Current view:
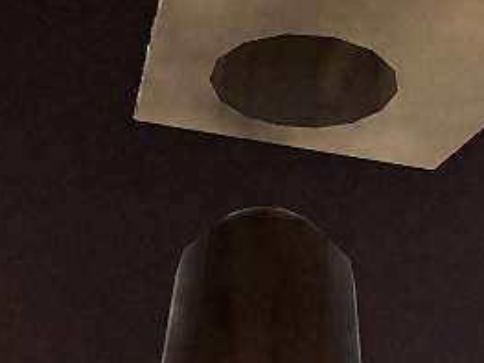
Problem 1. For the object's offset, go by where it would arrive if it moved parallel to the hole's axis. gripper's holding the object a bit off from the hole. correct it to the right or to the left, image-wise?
to the right

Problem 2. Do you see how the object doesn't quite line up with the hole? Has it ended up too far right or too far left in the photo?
It's ended up too far left.

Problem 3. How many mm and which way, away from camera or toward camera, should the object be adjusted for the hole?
16 mm toward the camera.

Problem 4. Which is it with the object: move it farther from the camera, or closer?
Move it closer to the camera, 16 mm.

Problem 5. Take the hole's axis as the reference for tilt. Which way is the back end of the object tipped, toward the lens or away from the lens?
Toward the lens

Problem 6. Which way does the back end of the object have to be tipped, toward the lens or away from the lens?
Away from the lens

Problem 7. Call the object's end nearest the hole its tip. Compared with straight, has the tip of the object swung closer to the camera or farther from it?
farther
